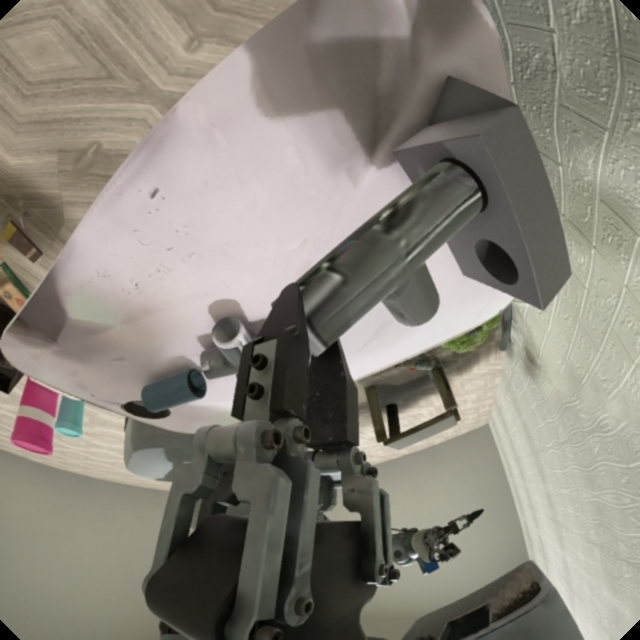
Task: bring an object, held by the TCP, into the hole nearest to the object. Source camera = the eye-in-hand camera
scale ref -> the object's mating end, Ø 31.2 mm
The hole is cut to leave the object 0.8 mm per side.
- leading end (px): (458, 188)
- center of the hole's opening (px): (461, 185)
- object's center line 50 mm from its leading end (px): (388, 247)
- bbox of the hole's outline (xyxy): [437, 157, 488, 212]
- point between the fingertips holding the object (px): (310, 303)
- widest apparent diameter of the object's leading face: 63 px
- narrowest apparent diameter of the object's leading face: 33 px
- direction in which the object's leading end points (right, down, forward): [0.75, -0.66, -0.03]
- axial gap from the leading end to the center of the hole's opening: 0.4 mm
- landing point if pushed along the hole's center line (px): (458, 187)
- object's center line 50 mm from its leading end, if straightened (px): (388, 248)
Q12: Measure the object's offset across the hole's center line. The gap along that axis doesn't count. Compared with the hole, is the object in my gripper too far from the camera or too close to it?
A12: It's too far from the camera.
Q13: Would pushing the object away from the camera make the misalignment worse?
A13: Yes
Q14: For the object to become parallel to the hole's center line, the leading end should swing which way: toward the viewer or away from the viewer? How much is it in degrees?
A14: toward, 1.3°
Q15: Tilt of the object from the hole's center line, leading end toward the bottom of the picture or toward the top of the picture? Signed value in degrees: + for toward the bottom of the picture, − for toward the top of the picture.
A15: 0.3
